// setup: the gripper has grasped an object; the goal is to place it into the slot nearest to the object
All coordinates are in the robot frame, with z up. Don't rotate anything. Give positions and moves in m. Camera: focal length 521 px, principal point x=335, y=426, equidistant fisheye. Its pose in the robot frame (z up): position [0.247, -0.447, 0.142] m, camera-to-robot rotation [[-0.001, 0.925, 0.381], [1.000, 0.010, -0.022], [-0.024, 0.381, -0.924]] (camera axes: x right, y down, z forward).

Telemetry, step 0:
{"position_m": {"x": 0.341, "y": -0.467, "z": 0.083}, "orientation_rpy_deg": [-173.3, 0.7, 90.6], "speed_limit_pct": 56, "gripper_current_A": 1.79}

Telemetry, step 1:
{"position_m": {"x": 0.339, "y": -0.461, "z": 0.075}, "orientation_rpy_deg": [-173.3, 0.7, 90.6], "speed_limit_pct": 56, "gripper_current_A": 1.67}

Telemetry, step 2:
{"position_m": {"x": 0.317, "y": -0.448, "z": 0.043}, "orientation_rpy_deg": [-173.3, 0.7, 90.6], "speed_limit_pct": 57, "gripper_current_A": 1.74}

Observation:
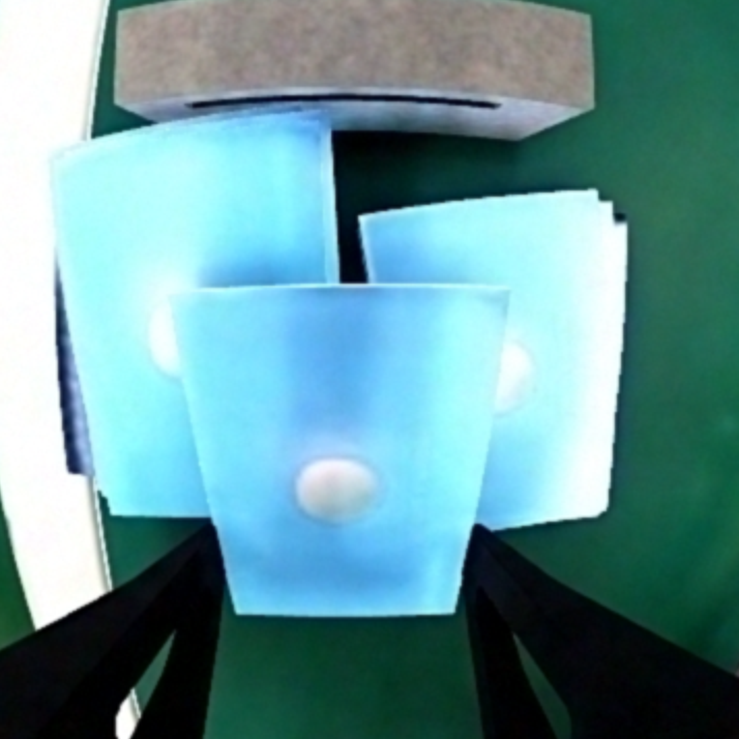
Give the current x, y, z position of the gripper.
{"x": 0.317, "y": -0.448, "z": 0.043}
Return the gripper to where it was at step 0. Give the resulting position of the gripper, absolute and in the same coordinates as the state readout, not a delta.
{"x": 0.341, "y": -0.467, "z": 0.083}
